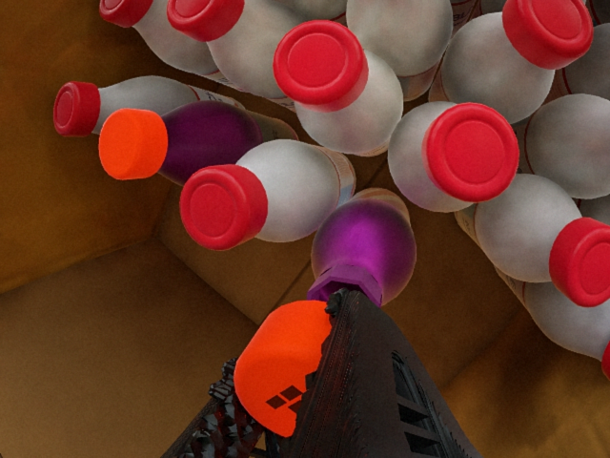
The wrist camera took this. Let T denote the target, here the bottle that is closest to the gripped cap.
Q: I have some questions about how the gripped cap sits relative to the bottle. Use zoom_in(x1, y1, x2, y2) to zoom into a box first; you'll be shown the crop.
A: zoom_in(200, 210, 420, 430)
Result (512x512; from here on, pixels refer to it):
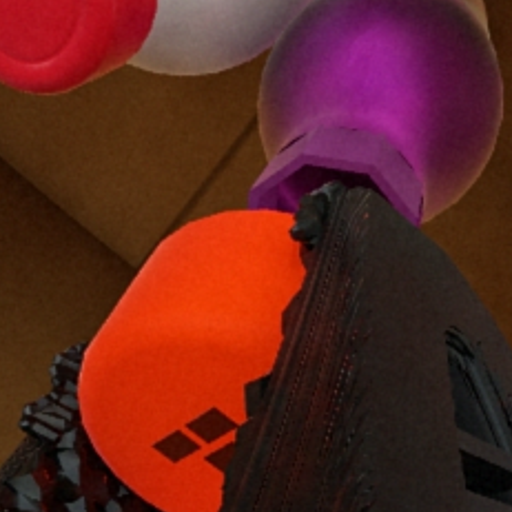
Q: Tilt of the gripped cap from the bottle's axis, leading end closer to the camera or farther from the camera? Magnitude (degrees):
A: Closer, 4.7°
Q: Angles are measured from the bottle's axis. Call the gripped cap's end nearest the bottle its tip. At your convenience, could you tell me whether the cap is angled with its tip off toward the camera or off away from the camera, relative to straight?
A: Toward
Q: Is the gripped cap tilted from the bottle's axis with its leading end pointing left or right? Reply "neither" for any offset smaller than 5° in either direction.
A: neither
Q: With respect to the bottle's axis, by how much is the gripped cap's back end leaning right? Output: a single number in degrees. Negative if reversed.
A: 1.8
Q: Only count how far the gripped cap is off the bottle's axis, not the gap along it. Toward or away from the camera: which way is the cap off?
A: Toward the camera
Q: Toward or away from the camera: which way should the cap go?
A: Away from the camera
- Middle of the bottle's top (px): (328, 236)
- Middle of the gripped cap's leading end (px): (277, 340)
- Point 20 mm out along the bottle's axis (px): (295, 316)
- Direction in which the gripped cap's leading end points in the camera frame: [0.28, -0.29, 0.91]
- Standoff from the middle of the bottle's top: 29.4 mm
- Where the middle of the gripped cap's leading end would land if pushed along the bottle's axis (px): (331, 215)
